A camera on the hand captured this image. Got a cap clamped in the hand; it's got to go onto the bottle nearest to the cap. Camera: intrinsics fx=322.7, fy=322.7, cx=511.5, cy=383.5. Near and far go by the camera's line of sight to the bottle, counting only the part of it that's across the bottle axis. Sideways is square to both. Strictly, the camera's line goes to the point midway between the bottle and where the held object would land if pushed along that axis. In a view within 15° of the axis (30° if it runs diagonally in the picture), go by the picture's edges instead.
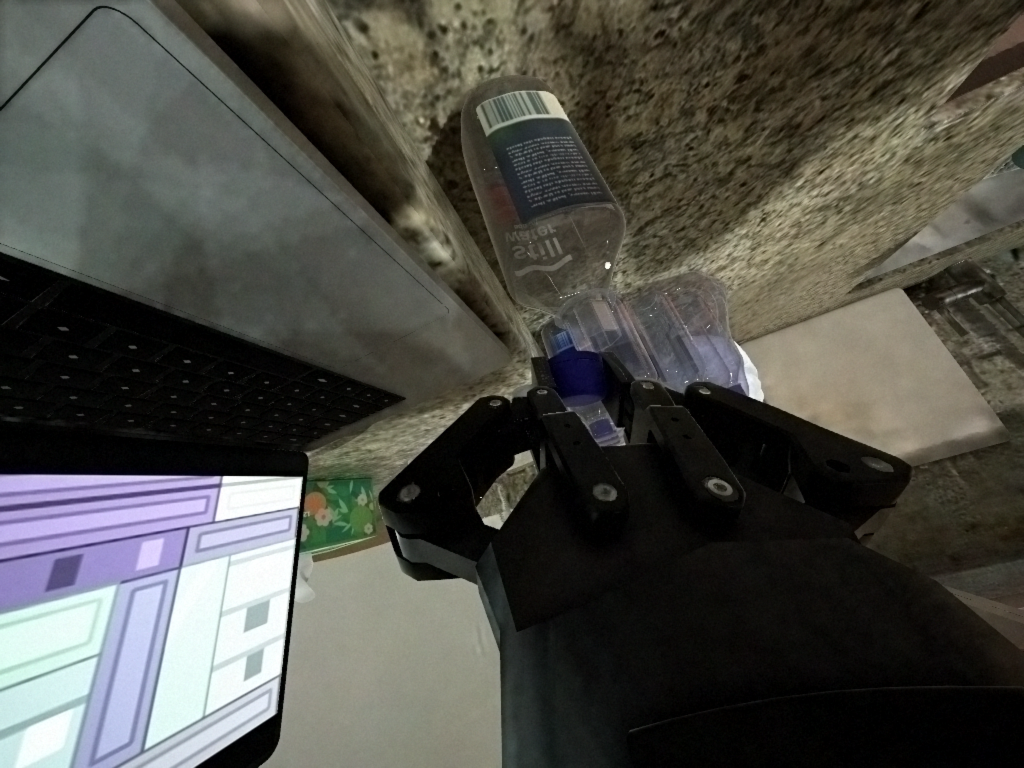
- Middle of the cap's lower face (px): (572, 362)
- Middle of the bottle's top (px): (598, 342)
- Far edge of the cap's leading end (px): (577, 371)
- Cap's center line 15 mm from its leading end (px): (576, 390)
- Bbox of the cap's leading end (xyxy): [543, 350, 601, 372]
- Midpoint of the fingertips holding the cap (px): (570, 373)
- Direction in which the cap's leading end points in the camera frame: [-0.06, -0.95, 0.32]
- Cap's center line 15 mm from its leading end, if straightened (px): (582, 388)
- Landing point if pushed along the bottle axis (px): (570, 357)
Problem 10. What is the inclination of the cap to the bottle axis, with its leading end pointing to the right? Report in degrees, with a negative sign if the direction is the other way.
+12.7
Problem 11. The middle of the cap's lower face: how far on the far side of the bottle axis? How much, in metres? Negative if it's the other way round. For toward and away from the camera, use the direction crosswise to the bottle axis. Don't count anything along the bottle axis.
+0.0035
